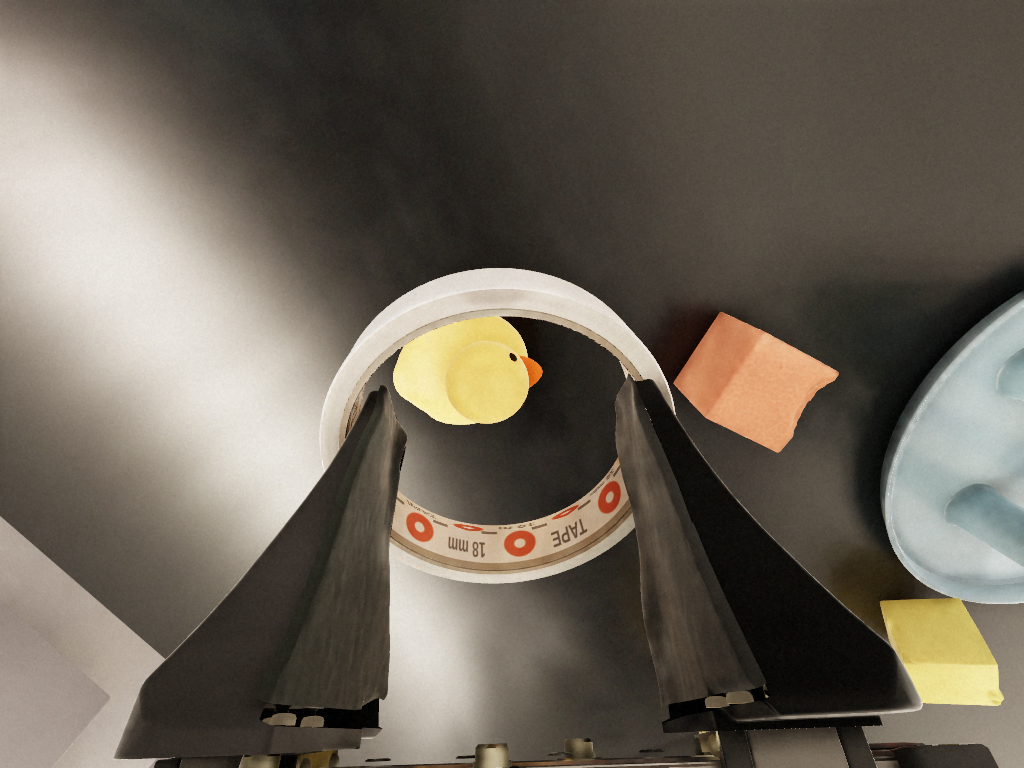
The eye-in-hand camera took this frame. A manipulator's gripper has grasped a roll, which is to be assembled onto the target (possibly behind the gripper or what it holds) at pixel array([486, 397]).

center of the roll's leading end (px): (499, 424)
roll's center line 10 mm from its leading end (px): (501, 444)
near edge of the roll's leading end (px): (494, 266)
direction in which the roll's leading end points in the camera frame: [-0.08, -0.45, 0.89]
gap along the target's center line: 14 mm
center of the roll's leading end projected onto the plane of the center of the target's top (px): (498, 403)
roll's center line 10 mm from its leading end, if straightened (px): (500, 440)
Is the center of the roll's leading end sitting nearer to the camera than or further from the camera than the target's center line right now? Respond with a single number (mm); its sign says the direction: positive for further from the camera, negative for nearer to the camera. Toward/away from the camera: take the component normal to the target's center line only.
2
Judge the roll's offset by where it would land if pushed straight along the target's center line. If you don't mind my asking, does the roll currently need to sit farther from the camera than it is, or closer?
closer
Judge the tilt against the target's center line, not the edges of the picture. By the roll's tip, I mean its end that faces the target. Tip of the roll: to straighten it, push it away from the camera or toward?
Away
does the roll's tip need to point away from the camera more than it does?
yes
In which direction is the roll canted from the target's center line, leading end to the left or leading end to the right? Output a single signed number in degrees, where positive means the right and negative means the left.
-1.0
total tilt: 5.8°
